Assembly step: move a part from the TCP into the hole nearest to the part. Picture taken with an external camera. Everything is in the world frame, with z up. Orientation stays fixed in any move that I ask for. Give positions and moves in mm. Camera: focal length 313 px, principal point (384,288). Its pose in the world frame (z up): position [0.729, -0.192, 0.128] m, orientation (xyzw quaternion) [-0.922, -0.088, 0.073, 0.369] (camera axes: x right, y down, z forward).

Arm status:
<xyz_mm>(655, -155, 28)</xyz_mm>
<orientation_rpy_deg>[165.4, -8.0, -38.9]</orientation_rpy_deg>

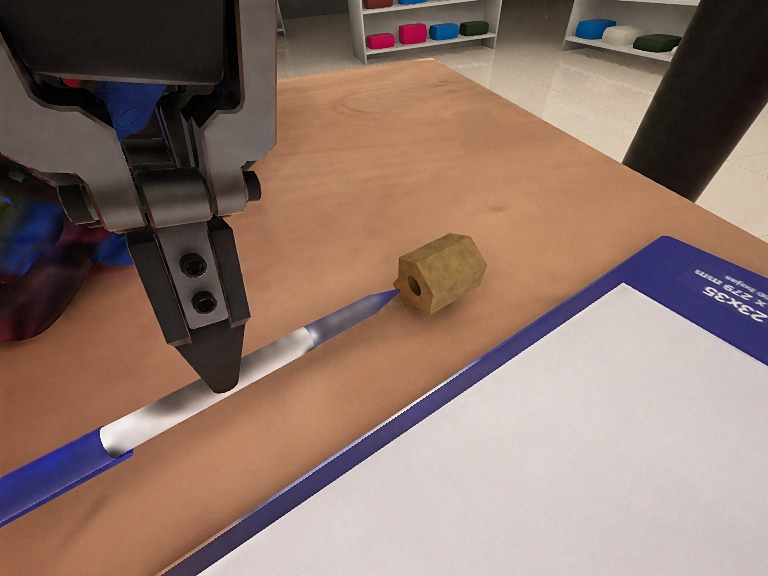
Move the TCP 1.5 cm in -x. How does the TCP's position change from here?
(-15, 0, 0)
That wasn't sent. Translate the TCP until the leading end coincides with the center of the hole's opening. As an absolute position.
(662, -154, 30)
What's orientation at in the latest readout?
[165.4, -8.0, -38.9]
